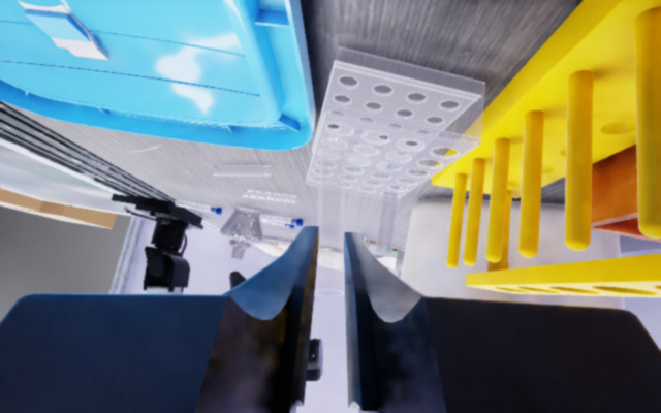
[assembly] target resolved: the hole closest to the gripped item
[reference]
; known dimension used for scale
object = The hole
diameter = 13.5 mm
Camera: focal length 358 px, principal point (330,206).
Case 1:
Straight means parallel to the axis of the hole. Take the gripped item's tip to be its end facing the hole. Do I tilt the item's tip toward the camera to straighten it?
Yes.

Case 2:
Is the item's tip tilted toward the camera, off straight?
No.

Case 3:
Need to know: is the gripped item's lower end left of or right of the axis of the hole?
left

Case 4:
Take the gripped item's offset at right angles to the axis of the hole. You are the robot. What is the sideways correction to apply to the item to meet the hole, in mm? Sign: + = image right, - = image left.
+2.7 mm

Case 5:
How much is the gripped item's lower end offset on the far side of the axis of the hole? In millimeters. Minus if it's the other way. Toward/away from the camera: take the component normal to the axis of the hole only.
-0.6

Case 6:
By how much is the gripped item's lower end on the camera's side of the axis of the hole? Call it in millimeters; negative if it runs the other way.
0.6

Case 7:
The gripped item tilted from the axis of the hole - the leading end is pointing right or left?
left
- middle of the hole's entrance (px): (339,130)
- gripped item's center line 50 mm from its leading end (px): (331,228)
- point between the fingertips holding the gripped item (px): (331,226)
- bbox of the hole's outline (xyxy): [326, 124, 353, 136]
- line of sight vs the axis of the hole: 65°
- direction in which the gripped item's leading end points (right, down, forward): [0.02, -0.88, 0.47]
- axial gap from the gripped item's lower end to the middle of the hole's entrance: 4.5 mm
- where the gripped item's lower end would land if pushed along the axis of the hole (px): (334,128)
